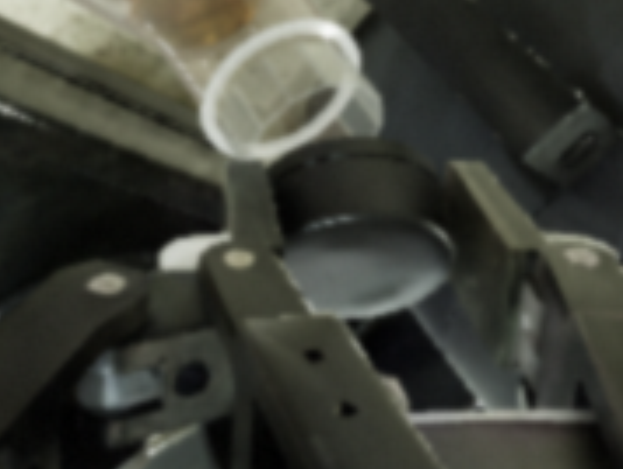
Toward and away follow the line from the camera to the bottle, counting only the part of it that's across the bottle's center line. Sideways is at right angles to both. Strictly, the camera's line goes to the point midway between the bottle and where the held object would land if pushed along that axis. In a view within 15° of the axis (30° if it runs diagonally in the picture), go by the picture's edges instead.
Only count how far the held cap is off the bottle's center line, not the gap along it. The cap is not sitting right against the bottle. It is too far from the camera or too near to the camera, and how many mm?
Too far from the camera, by 2.1 mm.
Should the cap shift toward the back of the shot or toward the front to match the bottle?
Toward the front
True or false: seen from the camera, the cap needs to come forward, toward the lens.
True
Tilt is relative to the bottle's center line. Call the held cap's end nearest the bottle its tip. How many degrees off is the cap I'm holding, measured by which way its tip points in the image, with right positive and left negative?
21.1°
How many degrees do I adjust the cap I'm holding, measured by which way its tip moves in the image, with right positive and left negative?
-21.1°
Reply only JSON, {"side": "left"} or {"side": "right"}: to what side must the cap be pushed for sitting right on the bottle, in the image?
{"side": "right"}
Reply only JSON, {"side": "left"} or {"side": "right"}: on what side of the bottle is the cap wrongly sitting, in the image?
{"side": "left"}
